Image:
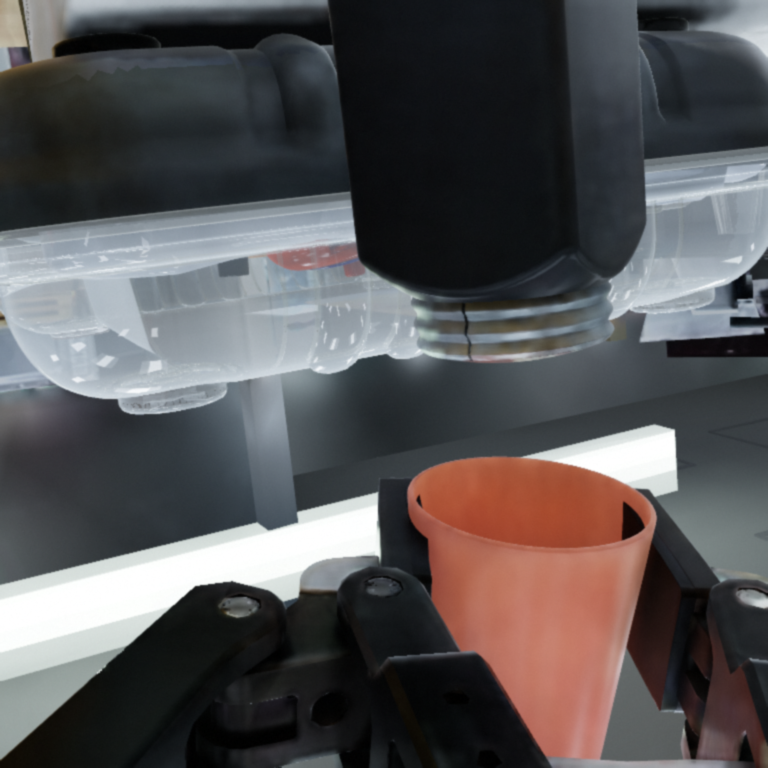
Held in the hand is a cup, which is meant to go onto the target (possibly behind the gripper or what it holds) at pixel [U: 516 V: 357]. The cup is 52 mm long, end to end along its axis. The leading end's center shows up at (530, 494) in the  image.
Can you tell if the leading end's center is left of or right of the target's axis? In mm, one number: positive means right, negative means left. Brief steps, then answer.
Leading end at (530, 494), target at (516, 357)
Gap along the axis ≈ 23.4 mm
Pushed straight on, it lands at (519, 355)
Its miss has a component of 2.5 px right
Scale that way ≈ 6.37 px/mm
Offset = 2.5 / 6.37 = 0.4 mm
=> 0.4
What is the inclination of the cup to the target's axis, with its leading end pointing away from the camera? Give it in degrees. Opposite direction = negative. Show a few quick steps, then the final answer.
Leading end at (530, 494)
30 mm back along its center line: (516, 658)
If it were straight, that would be at (543, 662)
The difference has a component of 3.4 px away from the camera
At about 2.88 px/mm, that's 3.4 / 2.88 = 1.2 mm
Its back end leans asin(1.2 / 30) = 2° that way, so its leading end points towards the camera
=> -2
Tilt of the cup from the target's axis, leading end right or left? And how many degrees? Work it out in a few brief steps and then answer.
Leading end at (530, 494)
30 mm back along its center line: (516, 658)
If it were straight, that would be at (543, 662)
The difference has a component of 26.4 px left
At about 5.89 px/mm, that's 26.4 / 5.89 = 4.5 mm
Its back end leans asin(4.5 / 30) = 9° that way, so its leading end points right
=> 9° right
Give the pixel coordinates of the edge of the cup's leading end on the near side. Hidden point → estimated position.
(533, 545)
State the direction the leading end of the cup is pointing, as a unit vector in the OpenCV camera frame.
[0.04, -0.97, -0.24]
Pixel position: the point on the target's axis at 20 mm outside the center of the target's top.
(526, 478)
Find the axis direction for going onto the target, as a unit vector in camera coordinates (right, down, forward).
[-0.10, -0.98, -0.19]
